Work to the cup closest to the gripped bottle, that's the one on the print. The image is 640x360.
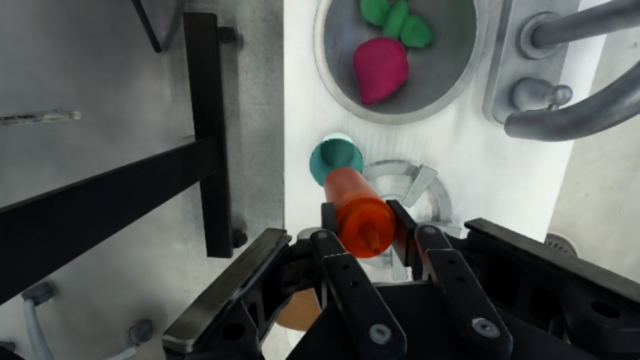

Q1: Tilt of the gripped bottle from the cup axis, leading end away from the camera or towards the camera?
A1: Away

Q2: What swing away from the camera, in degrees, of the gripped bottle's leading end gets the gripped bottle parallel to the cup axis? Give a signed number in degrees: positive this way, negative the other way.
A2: -3

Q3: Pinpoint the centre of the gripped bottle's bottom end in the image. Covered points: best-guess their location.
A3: (344, 186)

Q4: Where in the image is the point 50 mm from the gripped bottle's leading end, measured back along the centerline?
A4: (354, 207)

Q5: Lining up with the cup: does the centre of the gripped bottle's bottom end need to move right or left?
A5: Left

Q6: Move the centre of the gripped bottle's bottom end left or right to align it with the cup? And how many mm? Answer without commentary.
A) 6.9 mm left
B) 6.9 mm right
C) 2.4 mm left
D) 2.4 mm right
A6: A

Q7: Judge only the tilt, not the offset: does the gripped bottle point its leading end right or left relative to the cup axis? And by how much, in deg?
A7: Left, 7°

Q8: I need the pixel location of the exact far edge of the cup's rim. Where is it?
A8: (336, 189)

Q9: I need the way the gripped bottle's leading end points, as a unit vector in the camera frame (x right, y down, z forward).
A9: [-0.05, -0.24, 0.97]

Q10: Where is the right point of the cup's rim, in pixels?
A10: (362, 165)

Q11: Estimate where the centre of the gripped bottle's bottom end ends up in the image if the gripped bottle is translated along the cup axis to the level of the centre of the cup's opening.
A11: (344, 180)

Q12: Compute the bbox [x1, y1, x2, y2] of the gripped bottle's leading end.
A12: [323, 166, 364, 206]

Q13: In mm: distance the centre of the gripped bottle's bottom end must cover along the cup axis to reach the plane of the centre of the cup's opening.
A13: Can't tell exactly when looking along the axis: probably 7 to 33 mm. A side view would settle it.

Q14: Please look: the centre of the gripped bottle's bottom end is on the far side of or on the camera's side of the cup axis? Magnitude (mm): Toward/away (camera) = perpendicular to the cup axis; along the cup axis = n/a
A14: Far side, 13.4 mm

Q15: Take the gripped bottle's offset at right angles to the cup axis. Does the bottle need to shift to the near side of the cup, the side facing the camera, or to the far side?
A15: near

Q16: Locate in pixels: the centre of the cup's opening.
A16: (336, 165)
